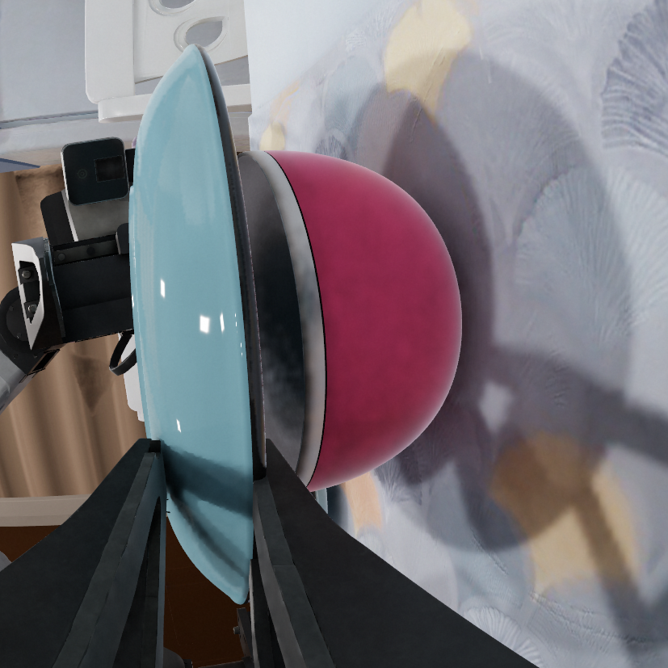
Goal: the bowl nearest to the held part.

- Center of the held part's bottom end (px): (204, 325)
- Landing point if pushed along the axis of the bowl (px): (251, 320)
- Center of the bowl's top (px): (248, 325)
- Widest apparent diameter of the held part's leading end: 560 px
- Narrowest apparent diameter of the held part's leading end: 72 px
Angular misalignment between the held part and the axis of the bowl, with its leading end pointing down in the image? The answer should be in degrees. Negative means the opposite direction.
+1
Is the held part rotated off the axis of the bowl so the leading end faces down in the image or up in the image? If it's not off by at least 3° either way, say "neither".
neither
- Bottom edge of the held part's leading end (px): (228, 565)
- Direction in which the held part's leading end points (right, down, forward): [0.98, -0.08, 0.16]
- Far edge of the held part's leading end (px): (188, 327)
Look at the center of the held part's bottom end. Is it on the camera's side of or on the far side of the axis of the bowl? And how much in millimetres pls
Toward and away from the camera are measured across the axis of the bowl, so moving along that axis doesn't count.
Camera's side, 5.6 mm
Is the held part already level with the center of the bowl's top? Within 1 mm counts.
No
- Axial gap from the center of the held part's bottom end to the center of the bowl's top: 16.4 mm
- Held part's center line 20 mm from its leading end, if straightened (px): (145, 330)
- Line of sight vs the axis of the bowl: 78°
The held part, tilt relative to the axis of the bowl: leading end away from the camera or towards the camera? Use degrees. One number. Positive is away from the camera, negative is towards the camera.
-1
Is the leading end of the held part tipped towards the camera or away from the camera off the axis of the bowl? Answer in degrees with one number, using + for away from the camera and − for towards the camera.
-1
